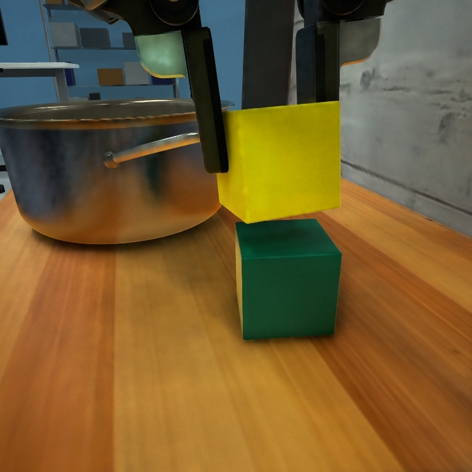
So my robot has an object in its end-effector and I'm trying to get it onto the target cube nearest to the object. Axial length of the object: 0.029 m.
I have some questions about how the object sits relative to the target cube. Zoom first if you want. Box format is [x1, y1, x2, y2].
[150, 70, 400, 320]
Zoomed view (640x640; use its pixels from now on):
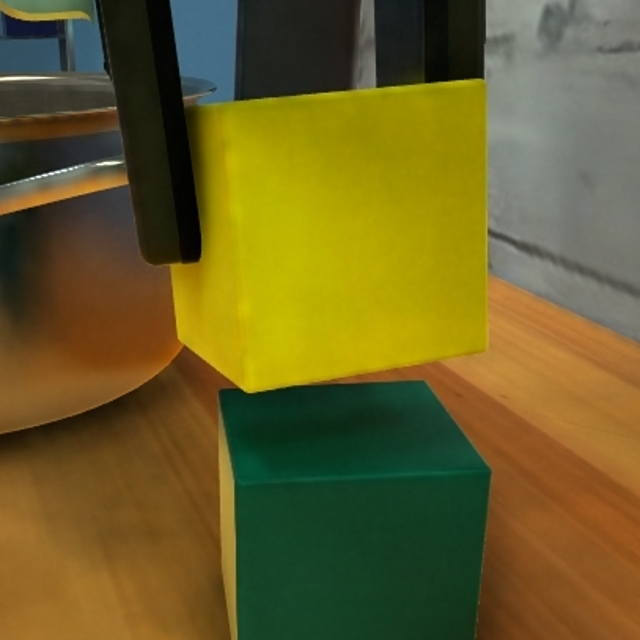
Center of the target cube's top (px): [341, 423]
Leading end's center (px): [321, 347]
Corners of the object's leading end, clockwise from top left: [177, 341], [378, 310], [490, 353], [245, 395]
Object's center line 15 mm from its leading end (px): [313, 222]
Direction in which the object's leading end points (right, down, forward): [0.09, 0.95, 0.31]
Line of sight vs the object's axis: 76°
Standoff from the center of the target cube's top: 10.0 mm
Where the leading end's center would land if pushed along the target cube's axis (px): [319, 422]
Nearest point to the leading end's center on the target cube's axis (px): [343, 347]
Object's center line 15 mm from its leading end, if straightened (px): [323, 224]
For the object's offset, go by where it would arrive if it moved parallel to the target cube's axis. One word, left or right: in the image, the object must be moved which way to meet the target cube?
right
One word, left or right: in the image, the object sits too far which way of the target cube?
left
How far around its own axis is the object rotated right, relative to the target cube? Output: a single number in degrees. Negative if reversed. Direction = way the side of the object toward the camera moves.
13
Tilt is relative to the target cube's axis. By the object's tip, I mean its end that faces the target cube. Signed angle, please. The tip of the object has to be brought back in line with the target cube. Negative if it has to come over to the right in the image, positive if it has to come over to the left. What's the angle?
4°
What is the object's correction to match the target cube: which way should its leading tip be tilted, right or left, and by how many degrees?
Left, 4 degrees
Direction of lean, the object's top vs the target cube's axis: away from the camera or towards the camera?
Away
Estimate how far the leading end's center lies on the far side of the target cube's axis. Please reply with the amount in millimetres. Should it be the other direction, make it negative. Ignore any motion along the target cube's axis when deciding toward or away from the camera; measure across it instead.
0.1
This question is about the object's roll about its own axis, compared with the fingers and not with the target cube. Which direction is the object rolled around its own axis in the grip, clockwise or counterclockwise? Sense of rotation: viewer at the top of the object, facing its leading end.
Counterclockwise
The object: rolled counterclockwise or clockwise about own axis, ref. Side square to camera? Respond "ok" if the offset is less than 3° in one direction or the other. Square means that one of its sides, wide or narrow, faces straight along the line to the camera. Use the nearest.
Counterclockwise
